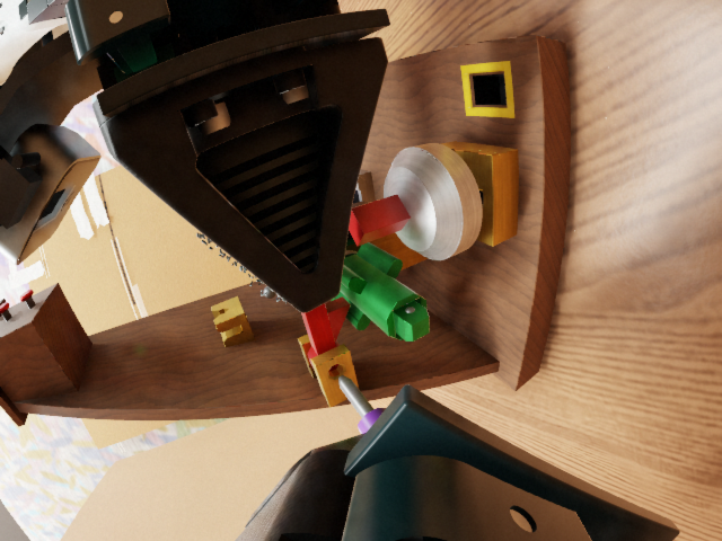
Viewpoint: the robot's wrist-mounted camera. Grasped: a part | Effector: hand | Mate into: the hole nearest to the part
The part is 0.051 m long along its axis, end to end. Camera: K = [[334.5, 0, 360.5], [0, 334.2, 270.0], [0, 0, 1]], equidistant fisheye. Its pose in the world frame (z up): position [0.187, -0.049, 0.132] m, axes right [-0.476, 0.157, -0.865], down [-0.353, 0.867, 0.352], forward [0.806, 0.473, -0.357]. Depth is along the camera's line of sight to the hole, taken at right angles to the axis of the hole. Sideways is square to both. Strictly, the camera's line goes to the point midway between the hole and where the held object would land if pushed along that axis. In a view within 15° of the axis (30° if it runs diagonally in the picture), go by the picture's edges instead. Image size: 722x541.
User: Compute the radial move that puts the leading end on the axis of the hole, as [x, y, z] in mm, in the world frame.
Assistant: [0.0, -2.5, 0.7]

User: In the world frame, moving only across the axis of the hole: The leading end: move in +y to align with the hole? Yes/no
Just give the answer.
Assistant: no

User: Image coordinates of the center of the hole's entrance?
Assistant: [336, 371]

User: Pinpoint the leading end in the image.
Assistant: [341, 377]

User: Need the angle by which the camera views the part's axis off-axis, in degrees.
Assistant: 54°

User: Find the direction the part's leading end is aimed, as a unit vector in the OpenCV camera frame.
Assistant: [-0.51, -0.45, 0.73]

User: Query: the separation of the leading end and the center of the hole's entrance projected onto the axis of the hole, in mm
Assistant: 2 mm

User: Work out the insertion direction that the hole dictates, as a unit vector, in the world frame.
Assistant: [1.00, 0.00, 0.00]

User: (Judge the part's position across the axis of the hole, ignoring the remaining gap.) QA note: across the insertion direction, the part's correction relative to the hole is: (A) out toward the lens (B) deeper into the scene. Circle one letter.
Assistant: A

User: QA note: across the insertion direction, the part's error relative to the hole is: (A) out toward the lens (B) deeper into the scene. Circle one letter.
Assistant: B

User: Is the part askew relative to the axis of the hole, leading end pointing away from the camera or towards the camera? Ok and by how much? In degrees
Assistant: towards, 7°

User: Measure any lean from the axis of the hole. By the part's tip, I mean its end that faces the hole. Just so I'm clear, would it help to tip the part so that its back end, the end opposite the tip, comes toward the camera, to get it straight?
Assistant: Yes

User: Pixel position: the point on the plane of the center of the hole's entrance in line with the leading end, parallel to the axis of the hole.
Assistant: [339, 375]

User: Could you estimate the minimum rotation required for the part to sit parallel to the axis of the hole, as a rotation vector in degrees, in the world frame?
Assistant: [0, 1, 7]

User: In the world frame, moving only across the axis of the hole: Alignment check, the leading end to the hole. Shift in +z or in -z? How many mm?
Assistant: +z, 1 mm

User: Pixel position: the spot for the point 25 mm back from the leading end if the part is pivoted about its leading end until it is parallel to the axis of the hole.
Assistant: [370, 415]
